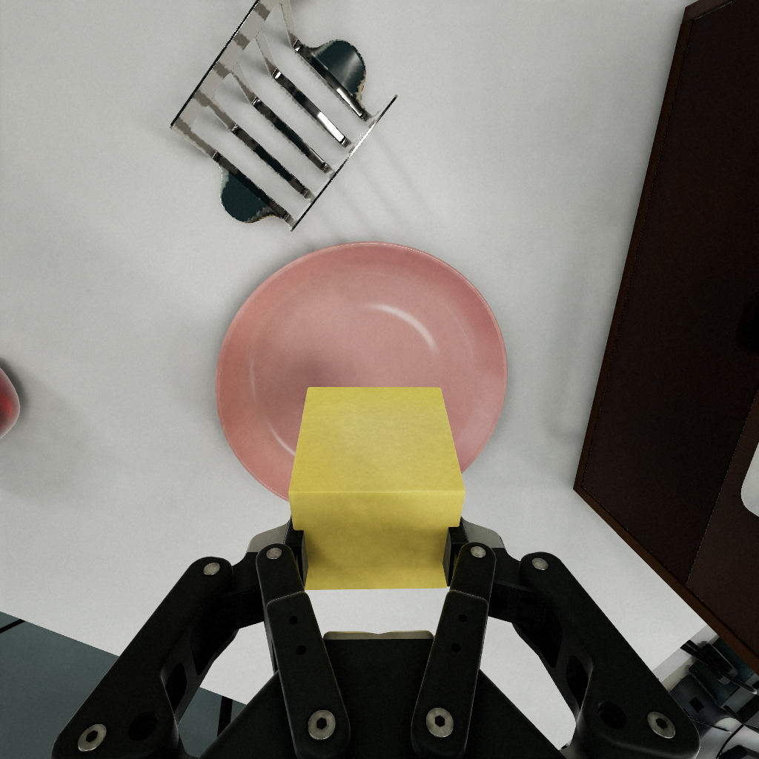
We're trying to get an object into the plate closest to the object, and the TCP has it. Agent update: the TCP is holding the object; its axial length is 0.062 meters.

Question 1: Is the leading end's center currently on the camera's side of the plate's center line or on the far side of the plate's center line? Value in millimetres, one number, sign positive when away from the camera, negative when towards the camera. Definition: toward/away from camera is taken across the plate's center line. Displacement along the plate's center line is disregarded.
-16
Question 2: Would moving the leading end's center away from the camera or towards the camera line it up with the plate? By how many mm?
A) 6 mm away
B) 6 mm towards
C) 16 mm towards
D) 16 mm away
D
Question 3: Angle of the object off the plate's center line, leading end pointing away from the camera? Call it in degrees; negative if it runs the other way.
-11
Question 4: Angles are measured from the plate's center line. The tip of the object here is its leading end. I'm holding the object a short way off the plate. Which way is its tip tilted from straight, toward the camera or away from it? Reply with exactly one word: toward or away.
toward
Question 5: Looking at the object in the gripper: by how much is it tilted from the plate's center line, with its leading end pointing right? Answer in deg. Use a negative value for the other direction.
12
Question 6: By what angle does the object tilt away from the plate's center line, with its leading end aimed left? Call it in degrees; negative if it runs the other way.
-12
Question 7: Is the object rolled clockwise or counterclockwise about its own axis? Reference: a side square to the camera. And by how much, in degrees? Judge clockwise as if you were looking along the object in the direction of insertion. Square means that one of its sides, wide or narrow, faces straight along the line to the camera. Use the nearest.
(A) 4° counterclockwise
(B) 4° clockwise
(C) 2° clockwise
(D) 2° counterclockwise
C
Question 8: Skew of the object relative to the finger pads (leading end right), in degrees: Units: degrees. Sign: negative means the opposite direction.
0
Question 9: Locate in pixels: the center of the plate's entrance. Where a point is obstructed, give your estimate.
(369, 394)
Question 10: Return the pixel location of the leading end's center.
(373, 435)
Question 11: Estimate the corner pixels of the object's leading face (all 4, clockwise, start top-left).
(307, 385), (441, 385), (429, 477), (315, 477)
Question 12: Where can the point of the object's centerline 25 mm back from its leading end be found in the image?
(374, 473)
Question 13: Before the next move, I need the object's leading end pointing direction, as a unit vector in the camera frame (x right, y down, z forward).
[-0.03, -0.57, 0.82]
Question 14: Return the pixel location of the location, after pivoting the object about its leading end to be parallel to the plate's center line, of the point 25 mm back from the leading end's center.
(382, 461)
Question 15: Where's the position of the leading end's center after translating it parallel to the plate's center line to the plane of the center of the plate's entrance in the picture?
(354, 377)
